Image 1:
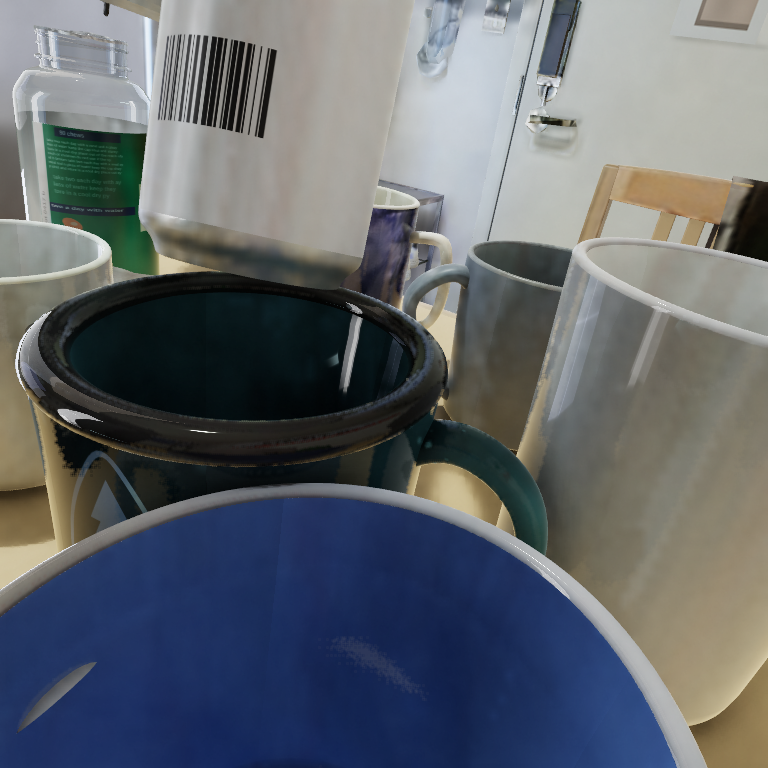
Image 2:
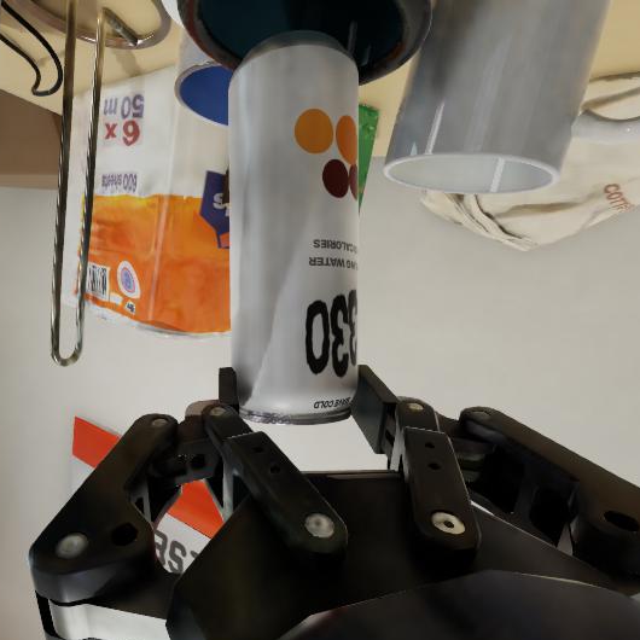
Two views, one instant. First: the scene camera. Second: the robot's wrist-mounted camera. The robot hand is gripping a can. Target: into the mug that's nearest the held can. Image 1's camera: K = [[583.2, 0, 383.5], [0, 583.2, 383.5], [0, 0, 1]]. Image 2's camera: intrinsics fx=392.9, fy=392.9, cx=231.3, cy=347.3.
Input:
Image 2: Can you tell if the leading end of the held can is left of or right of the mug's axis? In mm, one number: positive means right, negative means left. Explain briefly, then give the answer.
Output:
Leading end at (291, 70), mug at (295, 36)
Gap along the axis ≈ 14.7 mm
Pushed straight in, it lands at (298, 31)
Its miss has a component of 1.3 px right
Scale that way ≈ 2.36 px/mm
Offset = 1.3 / 2.36 = 0.6 mm
So: 0.6
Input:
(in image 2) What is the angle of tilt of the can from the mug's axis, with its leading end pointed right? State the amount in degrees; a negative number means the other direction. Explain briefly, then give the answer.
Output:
Leading end at (291, 70)
50 mm back along its center line: (294, 188)
If it were straight, that would be at (271, 193)
The difference has a component of 20.9 px right
At about 2.27 px/mm, that's 20.9 / 2.27 = 9.2 mm
Its back end leans asin(9.2 / 50) = 11° that way, so its leading end points left
So: -11
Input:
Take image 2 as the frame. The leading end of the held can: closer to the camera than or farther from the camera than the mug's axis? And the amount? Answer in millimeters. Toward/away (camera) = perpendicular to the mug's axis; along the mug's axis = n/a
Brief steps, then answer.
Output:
Image 2: leading end at (291, 70), mug at (295, 36)
Image 1: leading end at (250, 270), mug at (250, 330)
Let g be the gap along the axis, d the offset away from image 2's camera, and s the offset to the right in image 2
s ≈ 0.6 mm
In image 2 it looks 11.5 mm out along the axis: 0.9 g + 0.45 d = 11.5
In image 1 it looks 15.0 mm out along the axis: 0.92 g - 0.38 d + 0.13 s = 15.0
Solving: g = 14.7 mm, d = -3.8 mm
So: closer, 3.8 mm
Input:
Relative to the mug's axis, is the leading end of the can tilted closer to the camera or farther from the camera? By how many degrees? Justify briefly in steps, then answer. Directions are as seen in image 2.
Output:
If it were straight, the can would be seen about 67° from end-on
It's seen about 56° from end-on
Its back end leans 67 - 56 = 11° closer to the camera, so its leading end points farther from the camera
So: farther, 11°
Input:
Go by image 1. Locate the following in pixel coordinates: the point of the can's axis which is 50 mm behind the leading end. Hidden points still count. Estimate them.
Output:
(286, 57)
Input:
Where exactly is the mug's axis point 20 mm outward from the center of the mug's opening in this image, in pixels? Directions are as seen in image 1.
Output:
(254, 254)
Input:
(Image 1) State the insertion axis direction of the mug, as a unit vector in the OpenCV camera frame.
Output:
[-0.15, 0.88, 0.46]
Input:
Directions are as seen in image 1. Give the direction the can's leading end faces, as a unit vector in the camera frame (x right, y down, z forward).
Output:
[-0.21, 0.95, 0.21]
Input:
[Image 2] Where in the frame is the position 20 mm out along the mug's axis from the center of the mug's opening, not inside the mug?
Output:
(287, 88)
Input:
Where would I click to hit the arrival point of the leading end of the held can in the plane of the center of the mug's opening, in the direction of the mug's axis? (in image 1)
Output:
(247, 324)
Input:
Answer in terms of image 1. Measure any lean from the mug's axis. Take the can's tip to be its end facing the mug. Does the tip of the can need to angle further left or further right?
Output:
Further right
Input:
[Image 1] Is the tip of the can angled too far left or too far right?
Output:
Too far left
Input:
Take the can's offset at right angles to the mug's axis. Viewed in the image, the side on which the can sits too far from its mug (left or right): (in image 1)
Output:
Left
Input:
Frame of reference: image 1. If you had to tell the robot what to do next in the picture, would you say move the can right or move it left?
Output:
I'd say move it right.
